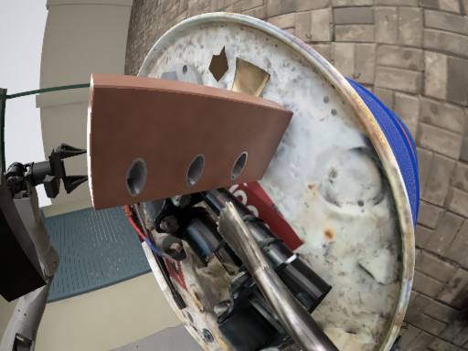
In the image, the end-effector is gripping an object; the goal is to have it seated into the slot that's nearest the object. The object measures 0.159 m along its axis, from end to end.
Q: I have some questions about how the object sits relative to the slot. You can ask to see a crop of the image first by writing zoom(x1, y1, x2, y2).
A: zoom(110, 120, 320, 330)
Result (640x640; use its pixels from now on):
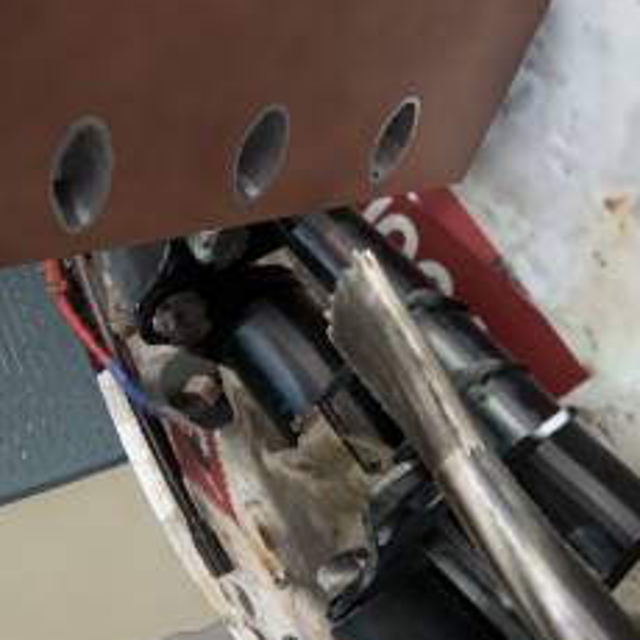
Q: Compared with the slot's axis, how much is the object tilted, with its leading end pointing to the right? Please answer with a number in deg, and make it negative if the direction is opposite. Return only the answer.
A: +6
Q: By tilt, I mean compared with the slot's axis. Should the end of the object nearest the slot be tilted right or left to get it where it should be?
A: left
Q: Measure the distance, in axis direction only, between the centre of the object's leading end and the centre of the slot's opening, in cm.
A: 3.02 cm
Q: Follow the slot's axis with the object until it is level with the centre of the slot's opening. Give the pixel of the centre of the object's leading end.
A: (244, 166)
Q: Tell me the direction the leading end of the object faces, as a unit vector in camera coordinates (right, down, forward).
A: [-0.45, -0.53, 0.71]
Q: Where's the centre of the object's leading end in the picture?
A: (346, 291)
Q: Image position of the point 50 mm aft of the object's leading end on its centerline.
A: (556, 599)
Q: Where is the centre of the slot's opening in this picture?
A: (260, 156)
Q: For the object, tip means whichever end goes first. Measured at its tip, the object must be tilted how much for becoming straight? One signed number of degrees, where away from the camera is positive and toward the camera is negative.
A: -12°
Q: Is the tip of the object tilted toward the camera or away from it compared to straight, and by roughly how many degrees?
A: Away from the camera, 12°
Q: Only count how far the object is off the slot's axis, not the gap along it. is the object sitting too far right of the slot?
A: no
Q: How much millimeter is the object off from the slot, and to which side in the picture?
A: 3.1 mm to the left
